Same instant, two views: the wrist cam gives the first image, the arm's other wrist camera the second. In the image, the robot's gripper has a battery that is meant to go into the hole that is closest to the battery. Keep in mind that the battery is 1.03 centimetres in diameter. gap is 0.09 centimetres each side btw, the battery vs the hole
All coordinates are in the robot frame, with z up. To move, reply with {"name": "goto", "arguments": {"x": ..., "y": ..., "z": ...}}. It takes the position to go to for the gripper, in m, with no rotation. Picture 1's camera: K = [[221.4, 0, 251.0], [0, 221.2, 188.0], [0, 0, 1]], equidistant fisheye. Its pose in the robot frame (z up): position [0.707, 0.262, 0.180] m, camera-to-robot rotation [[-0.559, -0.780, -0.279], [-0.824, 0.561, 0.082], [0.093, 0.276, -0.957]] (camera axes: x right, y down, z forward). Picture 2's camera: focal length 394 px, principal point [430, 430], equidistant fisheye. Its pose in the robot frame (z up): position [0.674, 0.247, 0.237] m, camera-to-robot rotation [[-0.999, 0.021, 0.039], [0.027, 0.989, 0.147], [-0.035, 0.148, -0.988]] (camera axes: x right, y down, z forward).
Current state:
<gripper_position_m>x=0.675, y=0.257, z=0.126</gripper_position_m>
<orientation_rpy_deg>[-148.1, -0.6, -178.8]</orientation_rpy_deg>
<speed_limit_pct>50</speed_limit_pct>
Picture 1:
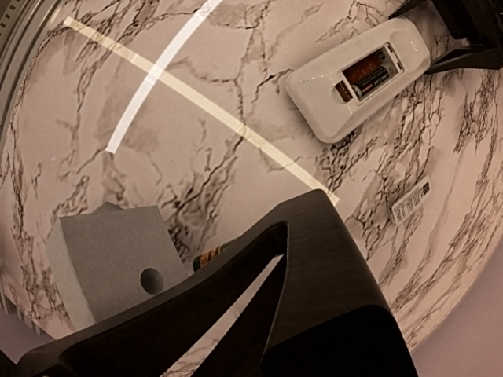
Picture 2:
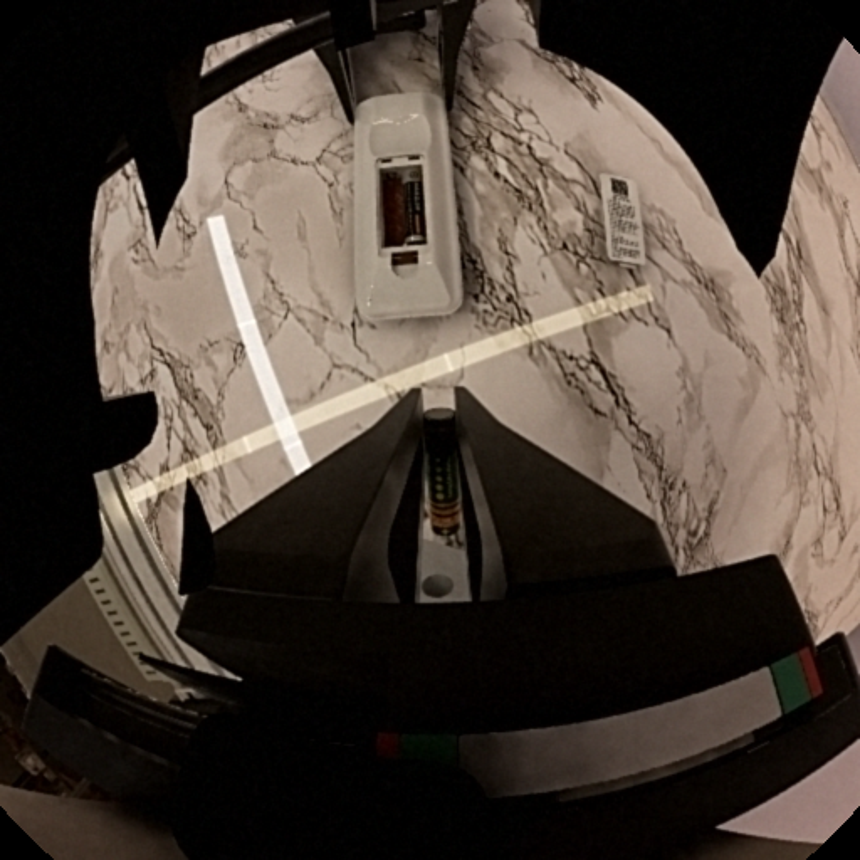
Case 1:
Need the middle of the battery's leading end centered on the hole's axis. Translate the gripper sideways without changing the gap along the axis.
{"name": "goto", "arguments": {"x": 0.679, "y": 0.258, "z": 0.128}}
